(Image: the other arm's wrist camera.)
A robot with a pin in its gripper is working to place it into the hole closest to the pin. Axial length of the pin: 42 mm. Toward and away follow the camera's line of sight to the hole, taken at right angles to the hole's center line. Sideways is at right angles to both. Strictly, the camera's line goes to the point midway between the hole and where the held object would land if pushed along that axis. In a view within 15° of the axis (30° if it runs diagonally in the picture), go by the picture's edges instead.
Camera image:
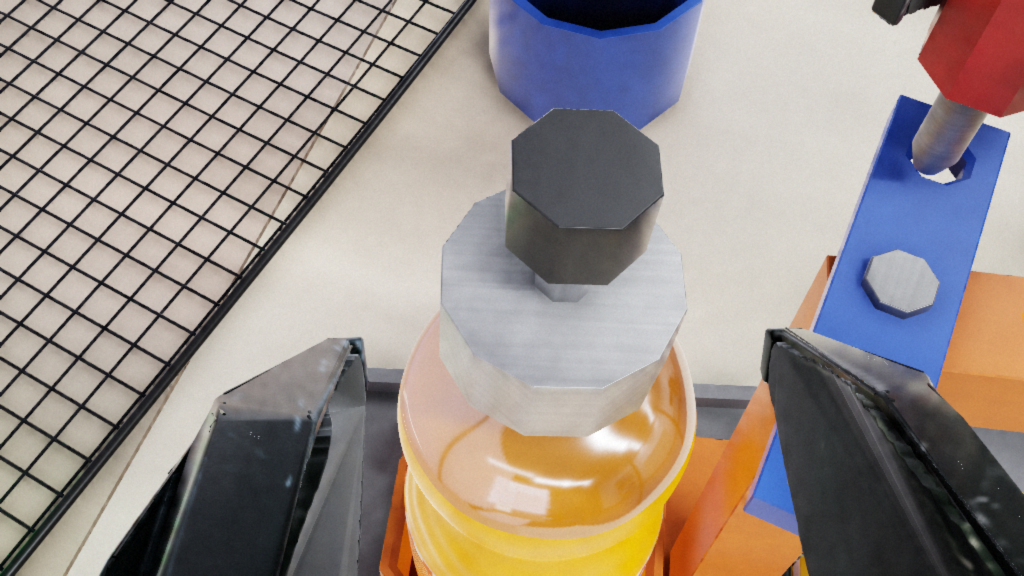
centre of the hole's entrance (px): (940, 157)
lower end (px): (926, 165)
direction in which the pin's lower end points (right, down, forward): [-0.02, 0.51, 0.86]
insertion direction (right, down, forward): [-0.02, 0.50, 0.87]
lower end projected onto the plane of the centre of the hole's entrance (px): (914, 185)
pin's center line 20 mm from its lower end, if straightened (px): (981, 74)
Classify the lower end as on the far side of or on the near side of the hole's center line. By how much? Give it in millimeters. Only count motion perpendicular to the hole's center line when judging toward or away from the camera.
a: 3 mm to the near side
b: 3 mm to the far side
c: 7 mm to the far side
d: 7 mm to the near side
d
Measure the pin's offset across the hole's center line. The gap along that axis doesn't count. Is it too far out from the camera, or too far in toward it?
Too far in toward the camera, 7 mm.
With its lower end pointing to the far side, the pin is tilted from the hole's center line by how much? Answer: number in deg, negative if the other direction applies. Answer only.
-1
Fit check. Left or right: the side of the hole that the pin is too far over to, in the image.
Left
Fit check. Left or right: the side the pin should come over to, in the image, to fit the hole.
Right
